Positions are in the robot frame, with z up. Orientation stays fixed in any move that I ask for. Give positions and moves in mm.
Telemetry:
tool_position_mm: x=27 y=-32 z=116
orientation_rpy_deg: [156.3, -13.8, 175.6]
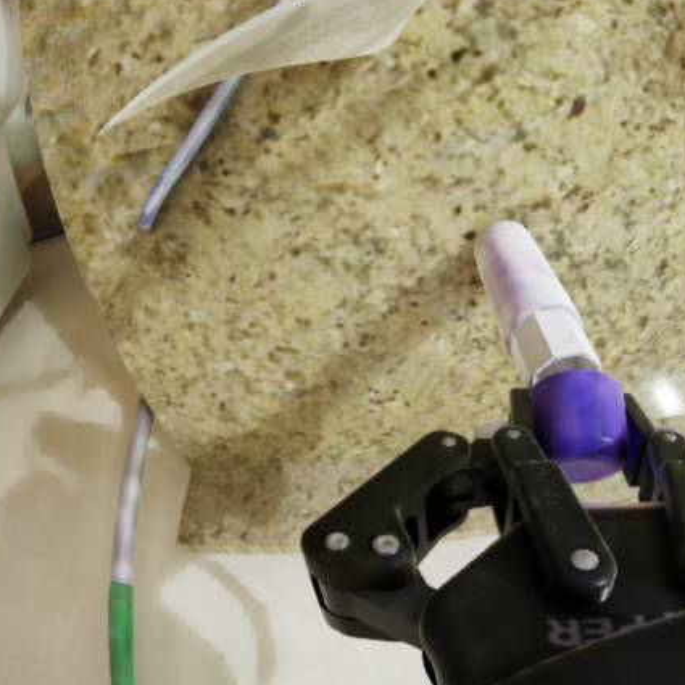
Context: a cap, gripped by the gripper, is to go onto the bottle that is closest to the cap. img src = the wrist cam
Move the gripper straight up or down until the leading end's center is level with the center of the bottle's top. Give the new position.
x=27 y=-32 z=110
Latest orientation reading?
[156.3, -13.8, 175.6]
